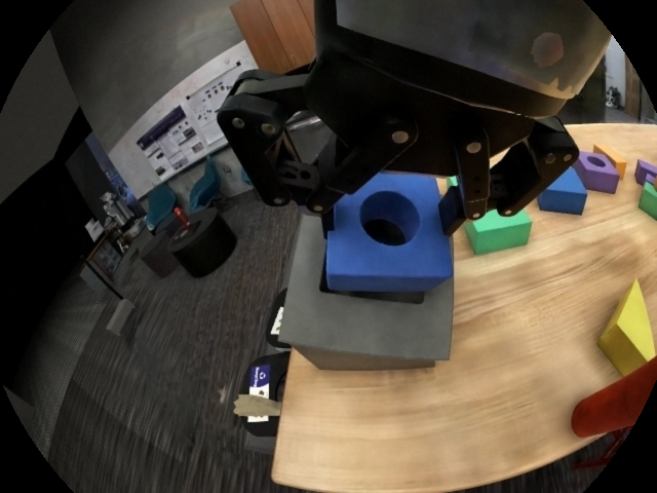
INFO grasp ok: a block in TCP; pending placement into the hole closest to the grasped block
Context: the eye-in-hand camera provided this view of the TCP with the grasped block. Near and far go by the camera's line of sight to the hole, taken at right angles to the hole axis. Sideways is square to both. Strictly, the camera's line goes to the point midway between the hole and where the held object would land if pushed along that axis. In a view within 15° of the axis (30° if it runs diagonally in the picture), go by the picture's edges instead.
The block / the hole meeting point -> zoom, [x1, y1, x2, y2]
[260, 160, 470, 370]
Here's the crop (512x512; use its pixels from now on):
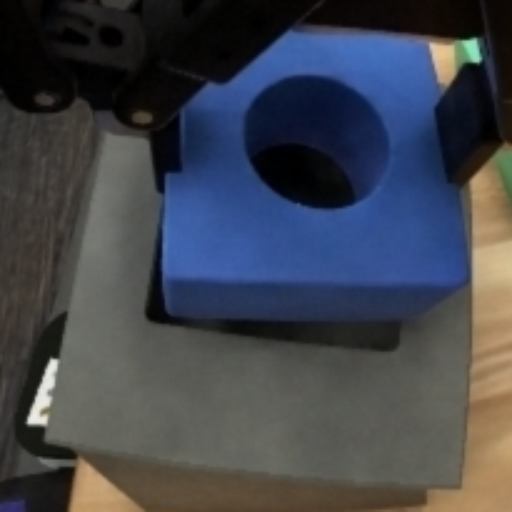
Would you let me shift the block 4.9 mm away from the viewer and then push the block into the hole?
Not yet. That move goes the wrong way. Turn the block 6 degrees clockwise, as seen from its back end. Move the block 4.9 mm toward the viewer. Then guide it straight in.
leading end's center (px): [293, 199]
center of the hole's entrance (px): [286, 215]
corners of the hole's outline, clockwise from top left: [180, 93], [404, 125], [399, 353], [141, 321]
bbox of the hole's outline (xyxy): [141, 93, 404, 353]
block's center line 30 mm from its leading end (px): [311, 153]
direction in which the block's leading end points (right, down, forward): [0.03, 0.39, 0.92]
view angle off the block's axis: 26 degrees
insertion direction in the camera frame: [0.03, 0.36, 0.93]
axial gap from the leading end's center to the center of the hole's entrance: 2.0 mm
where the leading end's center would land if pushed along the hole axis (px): [292, 202]
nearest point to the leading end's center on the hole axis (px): [287, 213]
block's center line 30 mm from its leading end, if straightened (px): [311, 156]
